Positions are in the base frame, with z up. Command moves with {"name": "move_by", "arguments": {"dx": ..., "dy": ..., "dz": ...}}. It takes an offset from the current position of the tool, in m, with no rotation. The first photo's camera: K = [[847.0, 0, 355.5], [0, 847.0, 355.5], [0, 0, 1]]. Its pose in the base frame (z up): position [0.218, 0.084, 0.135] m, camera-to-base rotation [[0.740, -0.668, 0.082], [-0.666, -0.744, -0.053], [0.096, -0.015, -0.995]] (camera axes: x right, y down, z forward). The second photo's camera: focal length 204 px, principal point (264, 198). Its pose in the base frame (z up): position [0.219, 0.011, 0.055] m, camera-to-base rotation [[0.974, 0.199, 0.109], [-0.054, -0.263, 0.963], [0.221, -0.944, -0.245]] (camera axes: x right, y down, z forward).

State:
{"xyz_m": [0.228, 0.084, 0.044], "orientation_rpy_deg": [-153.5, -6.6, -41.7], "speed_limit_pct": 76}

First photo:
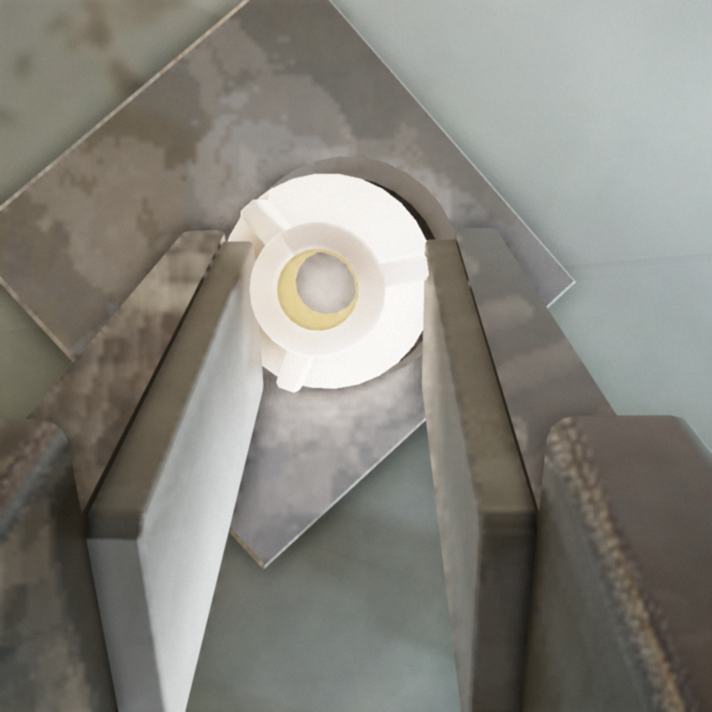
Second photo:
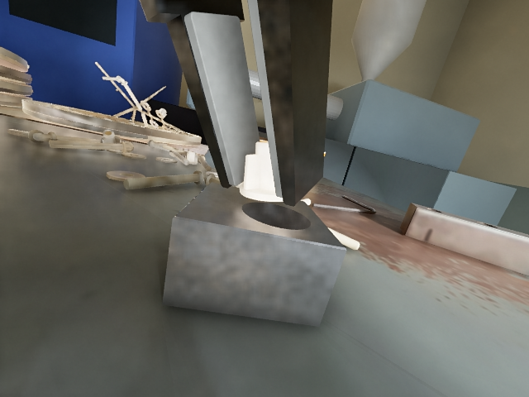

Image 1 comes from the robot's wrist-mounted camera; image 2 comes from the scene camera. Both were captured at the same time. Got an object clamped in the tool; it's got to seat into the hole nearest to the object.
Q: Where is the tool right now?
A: [0.228, 0.084, 0.044]
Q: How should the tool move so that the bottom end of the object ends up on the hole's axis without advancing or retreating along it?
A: {"name": "move_by", "arguments": {"dx": 0.004, "dy": 0.000, "dz": 0.000}}
